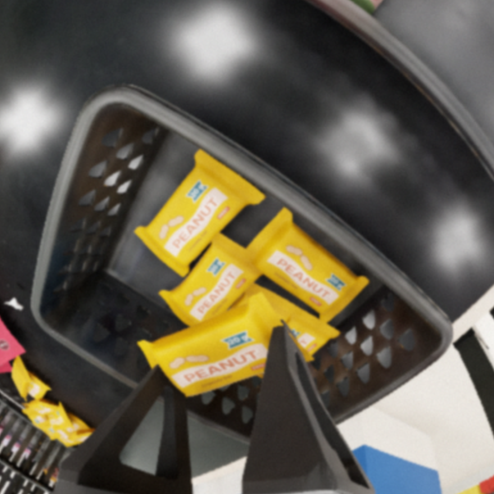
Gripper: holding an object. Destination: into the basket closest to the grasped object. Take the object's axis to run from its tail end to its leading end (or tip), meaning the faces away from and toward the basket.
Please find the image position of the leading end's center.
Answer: [219, 345]

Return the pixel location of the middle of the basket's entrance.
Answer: [216, 340]

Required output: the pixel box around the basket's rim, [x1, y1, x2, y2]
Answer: [36, 92, 449, 450]

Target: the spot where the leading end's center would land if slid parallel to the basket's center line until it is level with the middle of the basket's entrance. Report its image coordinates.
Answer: [220, 340]
